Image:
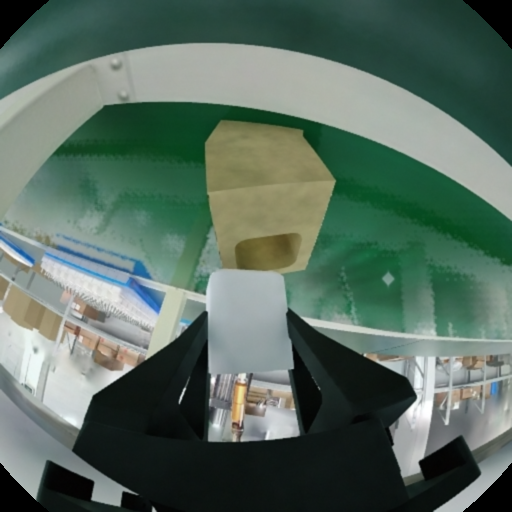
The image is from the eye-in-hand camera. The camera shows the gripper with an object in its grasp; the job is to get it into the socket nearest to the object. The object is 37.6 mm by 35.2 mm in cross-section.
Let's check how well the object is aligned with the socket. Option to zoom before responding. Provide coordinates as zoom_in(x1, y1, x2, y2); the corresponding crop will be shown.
zoom_in(140, 150, 370, 380)
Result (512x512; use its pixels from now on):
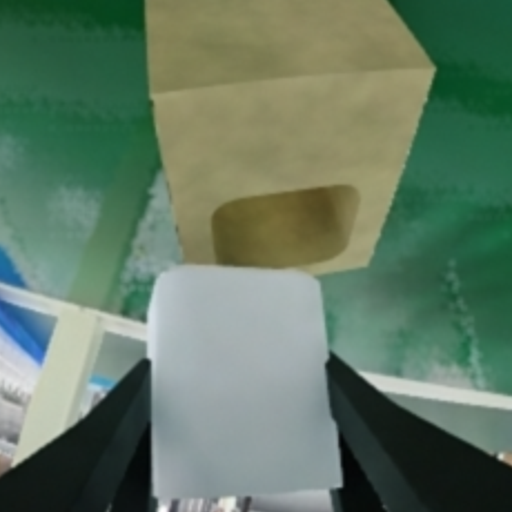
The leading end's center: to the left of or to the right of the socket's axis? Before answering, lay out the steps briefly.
Leading end at [229, 294], socket at [285, 234]
Gap along the axis ≈ 16.4 mm
Pushed straight in, it lands at [219, 238]
Its miss has a component of 65.8 px to the left
Scale that way ≈ 3.8 px/mm
Offset = 65.8 / 3.8 = 17.3 mm
So: Left
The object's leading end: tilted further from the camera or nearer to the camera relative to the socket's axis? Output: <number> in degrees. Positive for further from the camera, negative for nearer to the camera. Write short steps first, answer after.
If it were straight, the object would be seen about 63° from end-on
It's seen about 69° from end-on
Its rear end leans 69 - 63 = 6° further from the camera, so its leading end points nearer to the camera
So: -6
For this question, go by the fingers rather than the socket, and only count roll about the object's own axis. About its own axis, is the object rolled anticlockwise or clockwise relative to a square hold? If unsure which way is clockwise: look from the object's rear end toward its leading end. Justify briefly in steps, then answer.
Across its leading end, its midline runs from [153, 290] to [299, 296]
Square in the fingers, that would run from [154, 297] to [304, 289]
So it's rolled about 15° clockwise
So: Clockwise
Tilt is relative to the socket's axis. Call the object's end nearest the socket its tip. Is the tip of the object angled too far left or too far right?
Too far right
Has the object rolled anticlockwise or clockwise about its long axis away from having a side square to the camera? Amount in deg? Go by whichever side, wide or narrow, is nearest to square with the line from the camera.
Clockwise, 14°
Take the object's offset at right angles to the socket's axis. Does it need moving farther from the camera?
Yes.
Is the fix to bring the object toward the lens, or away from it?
Away from the lens, 4.9 mm.
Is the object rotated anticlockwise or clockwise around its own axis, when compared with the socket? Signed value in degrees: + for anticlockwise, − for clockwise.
-15
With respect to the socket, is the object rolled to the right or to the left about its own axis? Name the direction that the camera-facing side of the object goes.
Right
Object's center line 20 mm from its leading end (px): [233, 374]
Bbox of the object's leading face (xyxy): [147, 259, 326, 318]
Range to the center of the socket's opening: 13.5 cm
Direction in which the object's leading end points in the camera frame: [-0.07, -0.88, 0.47]
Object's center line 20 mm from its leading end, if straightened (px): [243, 371]
